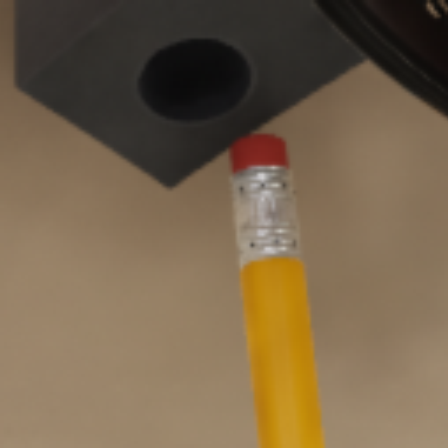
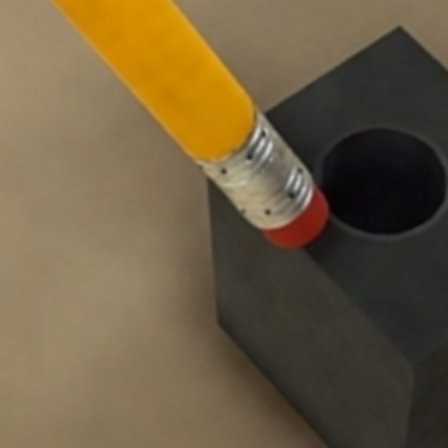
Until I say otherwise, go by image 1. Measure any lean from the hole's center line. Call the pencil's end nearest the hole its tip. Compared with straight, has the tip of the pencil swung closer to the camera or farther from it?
closer
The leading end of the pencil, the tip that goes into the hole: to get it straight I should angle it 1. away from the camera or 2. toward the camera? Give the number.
1
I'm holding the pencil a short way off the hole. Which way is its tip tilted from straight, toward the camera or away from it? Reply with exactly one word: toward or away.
toward
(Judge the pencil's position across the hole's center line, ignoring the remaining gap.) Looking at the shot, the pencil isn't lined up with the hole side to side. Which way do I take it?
Left
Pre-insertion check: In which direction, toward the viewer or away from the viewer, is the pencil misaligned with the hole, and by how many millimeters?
Away from the viewer, 9.1 mm
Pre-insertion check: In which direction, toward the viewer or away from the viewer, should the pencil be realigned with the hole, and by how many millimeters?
Toward the viewer, 9.1 mm
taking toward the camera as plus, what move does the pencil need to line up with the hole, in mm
+9.1 mm
